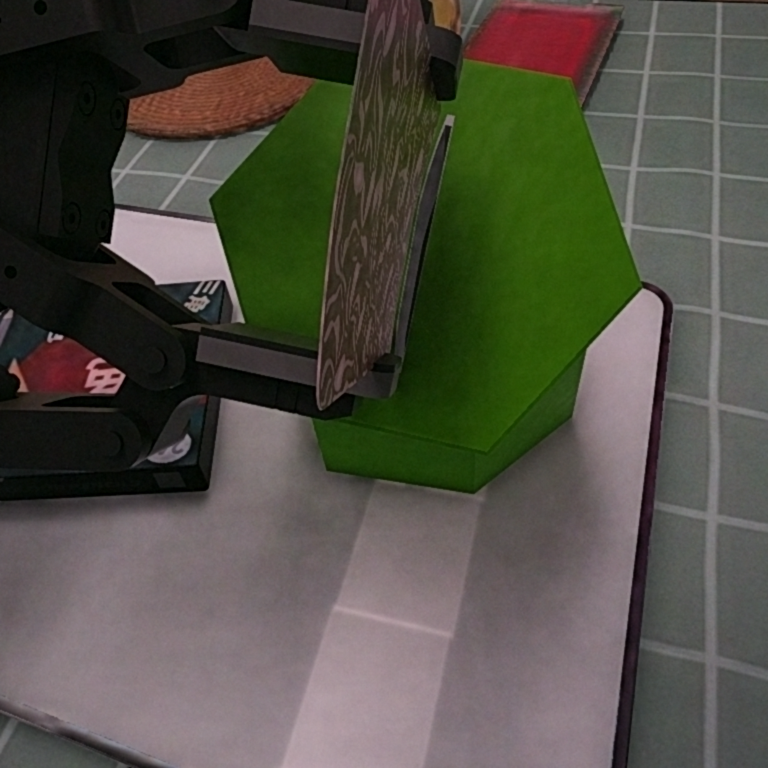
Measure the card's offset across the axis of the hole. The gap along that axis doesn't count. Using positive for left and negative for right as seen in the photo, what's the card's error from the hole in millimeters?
+1.6 mm

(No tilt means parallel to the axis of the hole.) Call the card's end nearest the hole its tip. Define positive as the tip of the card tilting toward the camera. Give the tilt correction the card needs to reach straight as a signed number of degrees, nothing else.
10

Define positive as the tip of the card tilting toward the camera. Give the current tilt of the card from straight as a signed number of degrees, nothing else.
-10

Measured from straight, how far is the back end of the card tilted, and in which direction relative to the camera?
10°, toward the camera

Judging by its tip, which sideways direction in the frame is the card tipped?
Right

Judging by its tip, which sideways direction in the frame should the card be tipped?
Left

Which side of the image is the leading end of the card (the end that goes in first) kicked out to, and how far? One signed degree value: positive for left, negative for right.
-4°
